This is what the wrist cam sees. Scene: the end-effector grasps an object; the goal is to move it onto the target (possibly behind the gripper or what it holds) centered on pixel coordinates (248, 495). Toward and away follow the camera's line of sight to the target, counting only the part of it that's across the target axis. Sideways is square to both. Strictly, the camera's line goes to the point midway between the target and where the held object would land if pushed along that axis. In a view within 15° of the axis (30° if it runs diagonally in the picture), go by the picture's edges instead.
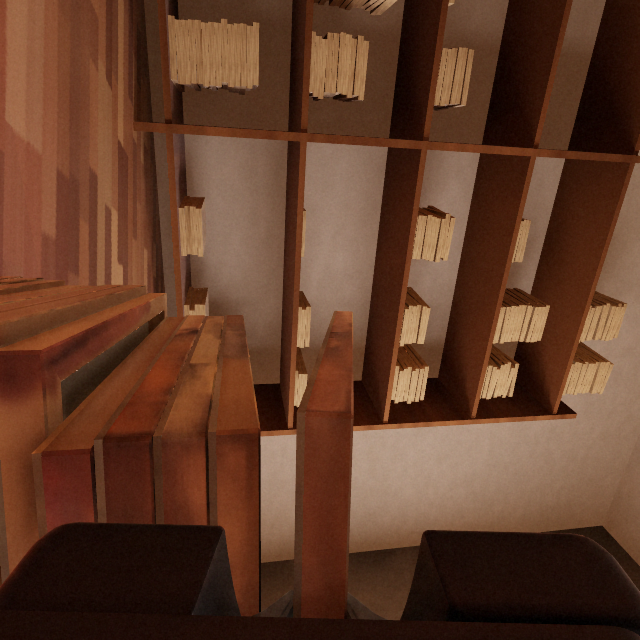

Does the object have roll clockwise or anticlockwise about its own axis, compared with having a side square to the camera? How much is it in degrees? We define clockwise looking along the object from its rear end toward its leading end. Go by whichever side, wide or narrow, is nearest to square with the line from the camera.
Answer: Anticlockwise, 28 degrees
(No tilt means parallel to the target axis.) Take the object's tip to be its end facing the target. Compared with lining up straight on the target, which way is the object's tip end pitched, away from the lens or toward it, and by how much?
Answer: Away from the lens, 13°
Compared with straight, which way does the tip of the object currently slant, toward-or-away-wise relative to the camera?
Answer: Away from the camera
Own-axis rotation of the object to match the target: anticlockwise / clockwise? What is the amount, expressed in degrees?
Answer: Anticlockwise, 1 degree
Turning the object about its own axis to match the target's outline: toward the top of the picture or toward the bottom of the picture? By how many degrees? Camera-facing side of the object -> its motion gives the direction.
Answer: Down, 1 degree
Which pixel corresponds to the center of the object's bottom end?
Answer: [321, 493]
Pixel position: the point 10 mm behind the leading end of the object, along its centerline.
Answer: [341, 494]
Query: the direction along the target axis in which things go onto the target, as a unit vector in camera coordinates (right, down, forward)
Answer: [-0.98, 0.01, -0.19]
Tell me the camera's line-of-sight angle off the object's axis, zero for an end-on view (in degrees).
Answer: 87 degrees
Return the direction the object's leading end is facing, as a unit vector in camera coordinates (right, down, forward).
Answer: [-1.00, -0.03, 0.07]
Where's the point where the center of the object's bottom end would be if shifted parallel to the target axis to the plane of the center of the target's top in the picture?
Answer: [249, 499]
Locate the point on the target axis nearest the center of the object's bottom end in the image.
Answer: [314, 490]
